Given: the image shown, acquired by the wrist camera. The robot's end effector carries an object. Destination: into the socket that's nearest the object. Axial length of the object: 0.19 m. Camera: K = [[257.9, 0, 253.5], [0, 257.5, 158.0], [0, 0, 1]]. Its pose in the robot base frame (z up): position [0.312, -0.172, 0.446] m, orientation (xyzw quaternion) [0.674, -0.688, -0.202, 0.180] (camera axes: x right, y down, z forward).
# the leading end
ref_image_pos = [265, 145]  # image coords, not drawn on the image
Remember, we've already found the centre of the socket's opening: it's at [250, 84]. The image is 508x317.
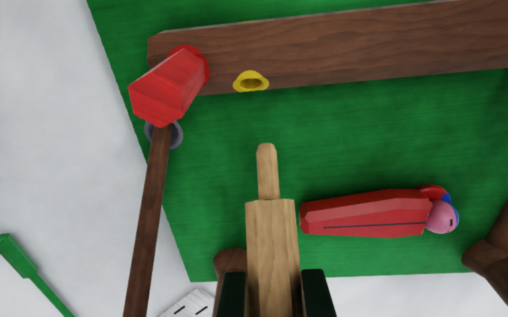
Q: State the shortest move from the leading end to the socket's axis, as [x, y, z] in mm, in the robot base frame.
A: [5.3, 4.5, 6.0]
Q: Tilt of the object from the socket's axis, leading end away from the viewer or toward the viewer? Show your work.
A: If it were straight, the object would be seen about 75° from end-on
It's seen about 72° from end-on
Its back end leans 75 - 72 = 3° toward the viewer, so its leading end points away from the viewer
Answer: away
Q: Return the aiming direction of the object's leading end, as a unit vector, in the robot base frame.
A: [0.68, 0.05, -0.73]
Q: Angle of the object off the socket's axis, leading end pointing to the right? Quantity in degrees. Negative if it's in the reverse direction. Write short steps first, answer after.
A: Leading end at [265, 145]
50 mm back along its center line: [274, 283]
If it were straight, that would be at [274, 281]
The difference has a component of 0.1 px to the left
At about 2.88 px/mm, that's 0.1 / 2.88 = 0.0 mm
Its back end leans asin(0.0 / 50) = 0° that way
Answer: 0
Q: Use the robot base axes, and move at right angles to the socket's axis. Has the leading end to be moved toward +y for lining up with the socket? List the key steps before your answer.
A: Move to the right ≈ -4.5 mm, along [0.04, -1.00, -0.03]
Move away from the viewer ≈ -8.1 mm, along [-0.68, 0.00, -0.73]
y: -4.5 × -1.0 + -8.1 × 0.0 = 4.5 mm
Answer: yes
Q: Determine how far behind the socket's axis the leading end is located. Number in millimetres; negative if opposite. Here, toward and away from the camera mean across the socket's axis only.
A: 8.1
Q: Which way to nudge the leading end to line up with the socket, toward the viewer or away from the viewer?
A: toward
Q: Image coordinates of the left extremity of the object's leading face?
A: [257, 145]
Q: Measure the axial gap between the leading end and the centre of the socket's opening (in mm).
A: 21.9 mm
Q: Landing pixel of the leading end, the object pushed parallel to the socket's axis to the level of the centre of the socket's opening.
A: [262, 93]
